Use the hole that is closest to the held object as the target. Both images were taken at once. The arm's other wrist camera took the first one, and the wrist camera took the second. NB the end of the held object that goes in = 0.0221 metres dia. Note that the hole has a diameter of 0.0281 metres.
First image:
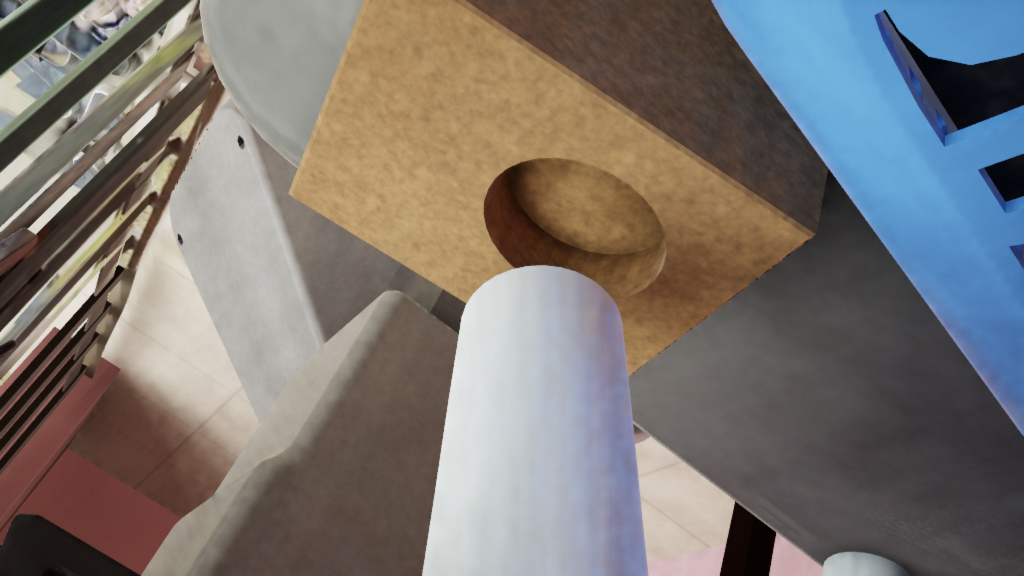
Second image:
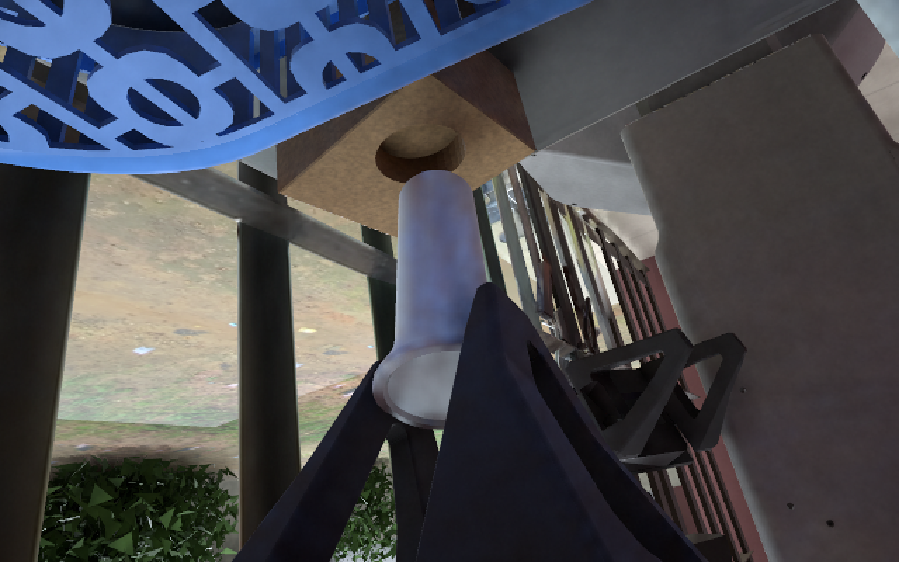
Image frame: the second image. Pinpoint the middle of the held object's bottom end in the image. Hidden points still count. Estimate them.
(436, 201)
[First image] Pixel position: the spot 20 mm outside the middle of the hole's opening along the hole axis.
(527, 334)
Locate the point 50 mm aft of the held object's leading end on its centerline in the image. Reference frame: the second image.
(445, 331)
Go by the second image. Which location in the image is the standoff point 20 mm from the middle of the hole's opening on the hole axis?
(430, 210)
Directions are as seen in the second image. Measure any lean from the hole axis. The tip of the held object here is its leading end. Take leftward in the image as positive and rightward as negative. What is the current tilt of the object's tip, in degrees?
-4°
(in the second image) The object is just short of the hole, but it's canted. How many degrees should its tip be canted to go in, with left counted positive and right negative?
+4°
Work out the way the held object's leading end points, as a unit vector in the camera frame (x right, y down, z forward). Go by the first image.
[0.04, -0.58, 0.81]
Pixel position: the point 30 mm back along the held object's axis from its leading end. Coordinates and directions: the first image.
(537, 501)
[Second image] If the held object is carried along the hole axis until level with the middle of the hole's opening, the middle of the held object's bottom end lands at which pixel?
(427, 154)
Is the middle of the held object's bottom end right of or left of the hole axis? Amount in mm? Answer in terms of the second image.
right, 2.0 mm
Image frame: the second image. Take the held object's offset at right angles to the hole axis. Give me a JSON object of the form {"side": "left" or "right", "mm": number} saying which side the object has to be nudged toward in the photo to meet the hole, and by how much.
{"side": "left", "mm": 2.0}
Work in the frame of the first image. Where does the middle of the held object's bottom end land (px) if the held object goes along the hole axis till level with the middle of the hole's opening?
(578, 244)
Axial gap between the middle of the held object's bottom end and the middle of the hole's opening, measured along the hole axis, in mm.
17.2 mm
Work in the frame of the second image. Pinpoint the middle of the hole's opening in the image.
(420, 156)
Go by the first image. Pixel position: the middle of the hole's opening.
(572, 234)
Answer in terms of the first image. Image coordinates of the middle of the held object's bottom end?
(541, 329)
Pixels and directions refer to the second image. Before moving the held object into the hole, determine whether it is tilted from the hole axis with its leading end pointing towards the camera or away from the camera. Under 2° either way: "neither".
away
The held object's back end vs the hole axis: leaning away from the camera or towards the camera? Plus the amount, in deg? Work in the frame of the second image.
towards, 21°
